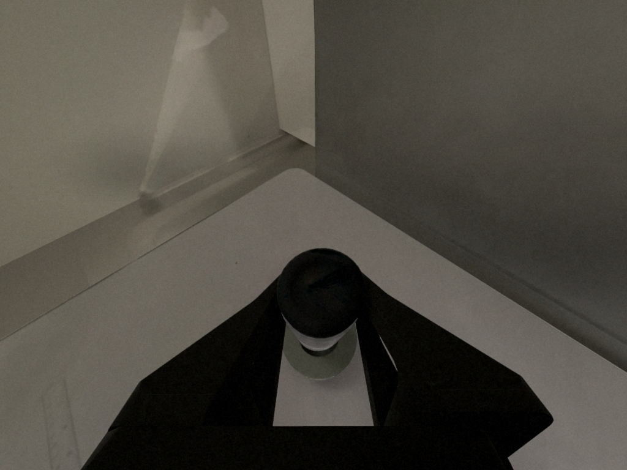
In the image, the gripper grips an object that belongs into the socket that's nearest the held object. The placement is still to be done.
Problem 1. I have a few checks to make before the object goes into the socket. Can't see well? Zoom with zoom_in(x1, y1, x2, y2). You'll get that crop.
zoom_in(220, 190, 430, 400)
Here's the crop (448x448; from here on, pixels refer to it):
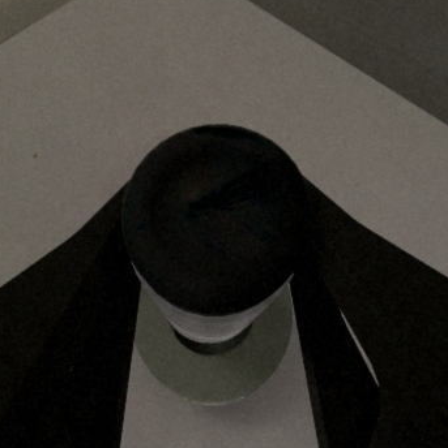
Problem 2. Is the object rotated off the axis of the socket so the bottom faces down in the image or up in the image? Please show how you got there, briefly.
Bottom at (209, 289)
50 mm back along its center line: (205, 272)
If it were straight, that would be at (206, 255)
The difference has a component of 16.8 px down in the image
At about 2.96 px/mm, that's 16.8 / 2.96 = 5.7 mm
Its top leans asin(5.7 / 50) = 7° that way, so its bottom points up in the image
Answer: up
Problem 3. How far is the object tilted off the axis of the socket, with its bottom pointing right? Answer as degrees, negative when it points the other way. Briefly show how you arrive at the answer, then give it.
Bottom at (209, 289)
50 mm back along its center line: (205, 272)
If it were straight, that would be at (206, 255)
The difference has a component of 2.0 px left
At about 2.88 px/mm, that's 2.0 / 2.88 = 0.7 mm
Its top leans asin(0.7 / 50) = 1° that way, so its bottom points right
Answer: 1
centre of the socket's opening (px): (211, 305)
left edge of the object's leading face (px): (160, 289)
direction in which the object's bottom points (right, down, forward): [0.05, 0.49, 0.87]
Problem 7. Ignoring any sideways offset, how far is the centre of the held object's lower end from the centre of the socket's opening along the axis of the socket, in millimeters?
Hard to tell when looking along the axis: probably 18 to 44 mm. A side view would help.
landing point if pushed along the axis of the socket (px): (210, 306)
